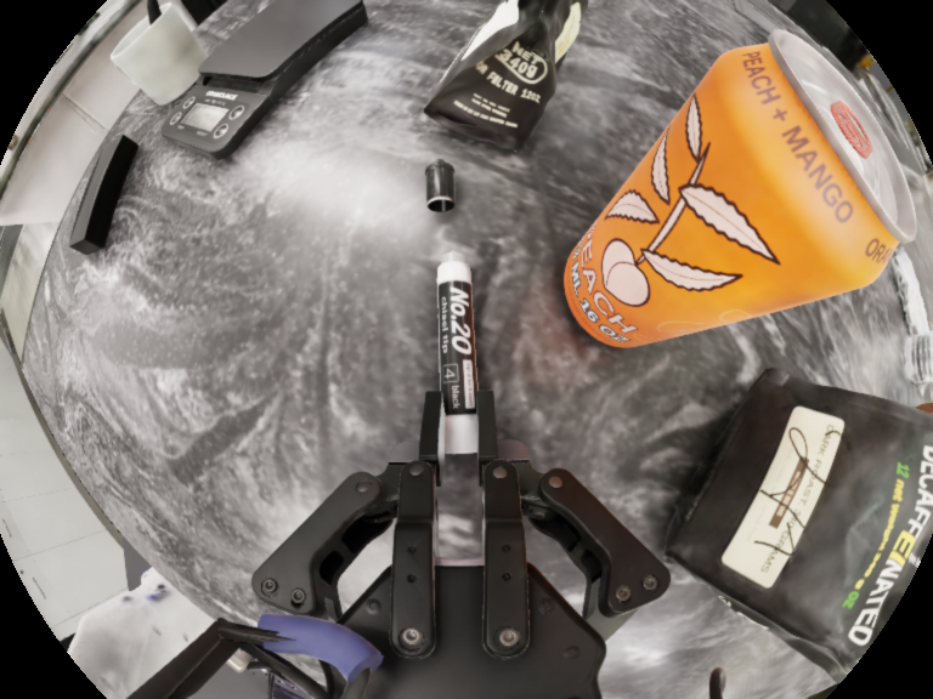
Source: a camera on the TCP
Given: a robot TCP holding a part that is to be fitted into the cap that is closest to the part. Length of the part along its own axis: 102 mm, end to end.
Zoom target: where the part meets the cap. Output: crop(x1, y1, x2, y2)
crop(340, 170, 540, 370)
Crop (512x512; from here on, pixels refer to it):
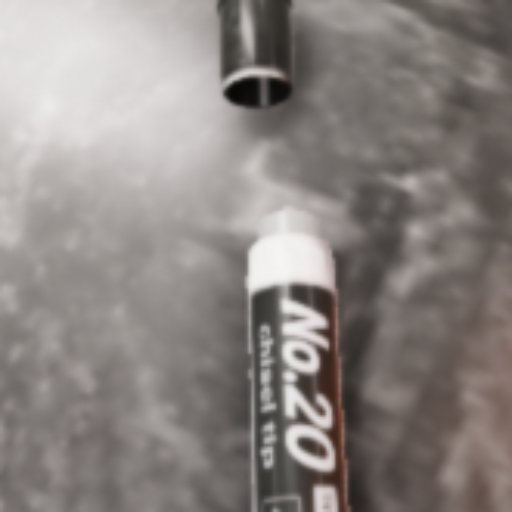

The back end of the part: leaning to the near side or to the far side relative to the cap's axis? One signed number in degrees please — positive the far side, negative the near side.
-7

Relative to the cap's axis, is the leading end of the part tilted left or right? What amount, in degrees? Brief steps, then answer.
Leading end at (288, 206)
50 mm back along its center line: (298, 441)
If it were straight, that would be at (301, 446)
The difference has a component of 4.0 px left
At about 5.2 px/mm, that's 4.0 / 5.2 = 0.8 mm
Its back end leans asin(0.8 / 50) = 1° that way, so its leading end points right
So: right, 1 degree
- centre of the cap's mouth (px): (258, 92)
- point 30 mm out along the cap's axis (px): (263, 219)
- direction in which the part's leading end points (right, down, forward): [-0.05, -0.98, 0.21]
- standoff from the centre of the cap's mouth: 26.5 mm
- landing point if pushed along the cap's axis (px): (282, 96)
